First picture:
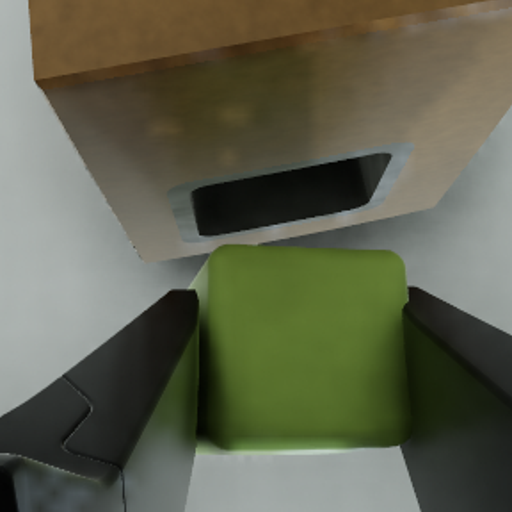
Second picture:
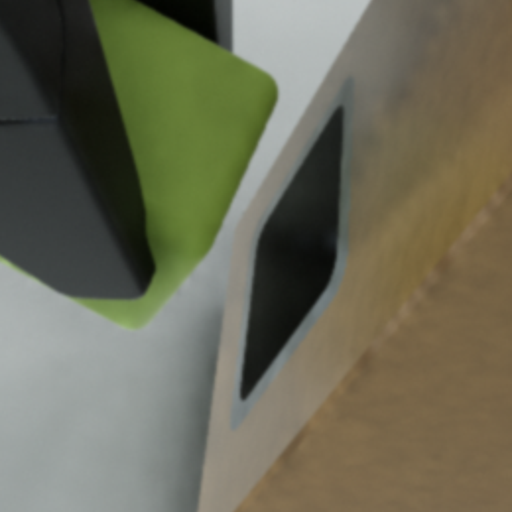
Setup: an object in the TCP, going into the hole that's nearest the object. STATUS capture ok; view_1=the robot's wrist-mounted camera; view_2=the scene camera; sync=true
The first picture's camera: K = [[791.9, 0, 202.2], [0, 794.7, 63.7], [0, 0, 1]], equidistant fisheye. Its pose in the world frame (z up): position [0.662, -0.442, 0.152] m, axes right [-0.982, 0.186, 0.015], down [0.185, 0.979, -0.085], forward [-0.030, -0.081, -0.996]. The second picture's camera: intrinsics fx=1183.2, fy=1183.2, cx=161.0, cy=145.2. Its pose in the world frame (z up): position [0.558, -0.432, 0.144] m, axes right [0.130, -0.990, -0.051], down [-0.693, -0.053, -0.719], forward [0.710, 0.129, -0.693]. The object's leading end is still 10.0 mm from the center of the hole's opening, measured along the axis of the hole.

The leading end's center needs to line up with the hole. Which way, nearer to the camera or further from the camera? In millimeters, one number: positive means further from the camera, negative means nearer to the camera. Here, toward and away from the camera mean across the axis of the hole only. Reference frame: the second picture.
-2
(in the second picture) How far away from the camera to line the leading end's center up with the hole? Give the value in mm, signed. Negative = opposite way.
-2
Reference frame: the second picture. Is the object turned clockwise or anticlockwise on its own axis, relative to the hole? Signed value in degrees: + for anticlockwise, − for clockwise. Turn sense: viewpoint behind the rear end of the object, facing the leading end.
-12.9
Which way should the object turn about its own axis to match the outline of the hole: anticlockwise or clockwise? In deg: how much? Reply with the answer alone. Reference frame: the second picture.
Anticlockwise, 12.9°
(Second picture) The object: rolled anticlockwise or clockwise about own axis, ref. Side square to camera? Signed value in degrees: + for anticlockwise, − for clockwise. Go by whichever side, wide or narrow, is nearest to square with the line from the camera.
32.0
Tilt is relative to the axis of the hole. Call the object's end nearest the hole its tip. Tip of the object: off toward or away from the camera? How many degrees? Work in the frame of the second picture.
Toward, 4.4°
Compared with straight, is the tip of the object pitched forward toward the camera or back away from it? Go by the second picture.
The tip is pitched forward toward the camera.
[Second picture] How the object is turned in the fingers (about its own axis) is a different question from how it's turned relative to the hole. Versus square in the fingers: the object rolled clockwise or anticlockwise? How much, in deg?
Clockwise, 10.6°
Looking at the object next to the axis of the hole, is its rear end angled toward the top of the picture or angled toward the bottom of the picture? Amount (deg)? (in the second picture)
Up, 9.8°
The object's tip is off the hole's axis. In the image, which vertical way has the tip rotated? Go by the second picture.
Down
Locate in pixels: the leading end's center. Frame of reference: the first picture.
(287, 268)
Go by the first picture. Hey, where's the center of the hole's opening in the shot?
(288, 199)
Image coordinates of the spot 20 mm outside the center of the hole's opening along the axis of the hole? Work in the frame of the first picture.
(316, 333)
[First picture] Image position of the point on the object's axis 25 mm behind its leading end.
(290, 444)
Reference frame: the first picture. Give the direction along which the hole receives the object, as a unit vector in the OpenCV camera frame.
[-0.17, -0.88, 0.44]
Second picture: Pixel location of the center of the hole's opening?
(291, 252)
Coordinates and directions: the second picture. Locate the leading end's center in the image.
(213, 213)
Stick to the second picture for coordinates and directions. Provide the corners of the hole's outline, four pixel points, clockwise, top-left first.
(344, 94), (336, 275), (237, 410), (257, 234)
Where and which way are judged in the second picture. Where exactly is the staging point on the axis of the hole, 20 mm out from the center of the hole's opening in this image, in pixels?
(131, 198)
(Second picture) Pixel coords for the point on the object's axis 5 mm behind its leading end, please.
(176, 193)
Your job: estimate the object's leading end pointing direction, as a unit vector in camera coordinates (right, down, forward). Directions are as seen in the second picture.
[0.88, 0.48, 0.04]
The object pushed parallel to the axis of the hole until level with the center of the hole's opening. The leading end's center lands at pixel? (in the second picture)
(291, 239)
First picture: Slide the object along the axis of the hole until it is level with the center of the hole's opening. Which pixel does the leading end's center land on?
(274, 202)
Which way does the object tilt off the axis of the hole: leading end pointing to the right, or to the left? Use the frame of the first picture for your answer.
Right
